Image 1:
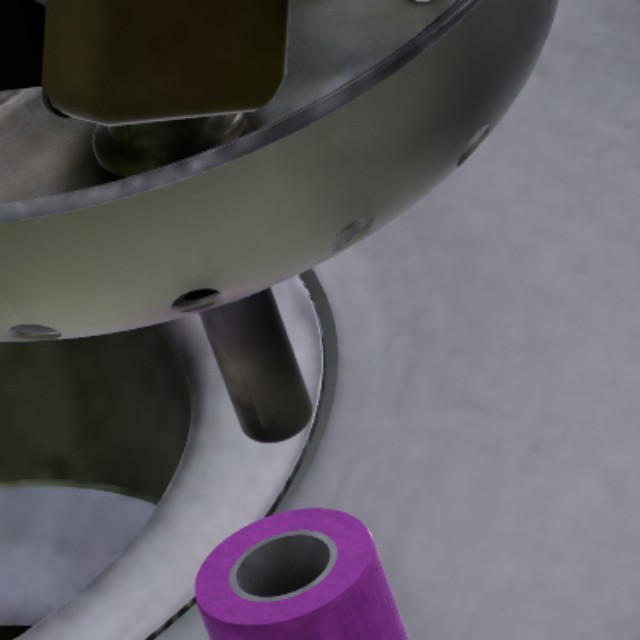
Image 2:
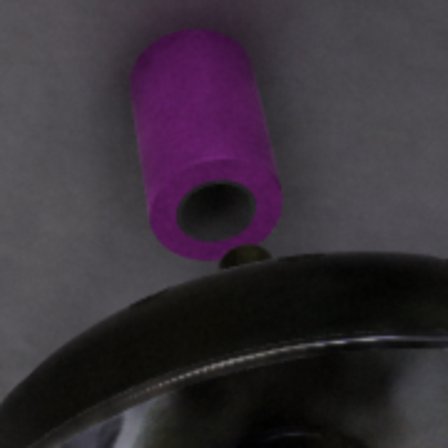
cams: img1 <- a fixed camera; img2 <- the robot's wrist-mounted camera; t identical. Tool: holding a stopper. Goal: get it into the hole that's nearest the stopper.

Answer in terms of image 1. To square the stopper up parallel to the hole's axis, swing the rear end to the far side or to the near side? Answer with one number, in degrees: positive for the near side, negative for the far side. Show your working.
Leading end at (280, 426)
30 mm back along its center line: (181, 155)
If it were straight, that would be at (181, 154)
The difference has a component of 0.6 px to the near side
At about 5.83 px/mm, that's 0.6 / 5.83 = 0.1 mm
Its rear end leans asin(0.1 / 30) = 0° that way
Final answer: 0
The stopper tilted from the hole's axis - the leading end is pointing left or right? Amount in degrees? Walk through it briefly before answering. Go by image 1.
Leading end at (280, 426)
30 mm back along its center line: (181, 155)
If it were straight, that would be at (181, 154)
The difference has a component of 0.2 px left
At about 11.57 px/mm, that's 0.2 / 11.57 = 0.0 mm
Its rear end leans asin(0.0 / 30) = 0° that way
Final answer: 0°
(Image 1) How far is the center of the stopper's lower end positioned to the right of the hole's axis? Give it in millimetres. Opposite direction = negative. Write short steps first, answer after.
Leading end at (280, 426), hole at (283, 565)
Gap along the axis ≈ 13.5 mm
Pushed straight in, it lands at (323, 543)
Its miss has a component of 45.1 px right
Scale that way ≈ 11.03 px/mm
Offset = 45.1 / 11.03 = 4.1 mm
Final answer: 4.1
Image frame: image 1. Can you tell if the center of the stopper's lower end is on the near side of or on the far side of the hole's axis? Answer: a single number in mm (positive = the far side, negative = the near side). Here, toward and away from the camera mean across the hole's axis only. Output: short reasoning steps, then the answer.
Image 1: leading end at (280, 426), hole at (283, 565)
Image 2: leading end at (244, 260), hole at (216, 211)
Let g be the gap along the axis, d the offset away from image 1's camera, and s the offset to the right in image 1
s ≈ 4.1 mm
In image 1 it looks 11.8 mm out along the axis: 0.82 g + 0.57 d = 11.8
In image 2 it looks 6.4 mm out along the axis: 0.67 g - 0.54 d - 0.51 s = 6.4
Solving: g = 13.6 mm, d = 1.1 mm
Final answer: 1.1
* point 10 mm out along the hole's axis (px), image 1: (251, 479)
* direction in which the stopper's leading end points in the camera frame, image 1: [0.24, 0.78, 0.57]
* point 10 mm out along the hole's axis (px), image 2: (226, 265)
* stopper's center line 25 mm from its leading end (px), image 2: (276, 415)
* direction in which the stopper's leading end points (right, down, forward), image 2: [-0.04, -0.78, 0.63]
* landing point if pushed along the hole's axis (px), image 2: (229, 186)
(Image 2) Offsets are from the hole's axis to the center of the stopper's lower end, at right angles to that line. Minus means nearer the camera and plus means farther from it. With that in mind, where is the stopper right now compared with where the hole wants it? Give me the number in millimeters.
-3.6 mm
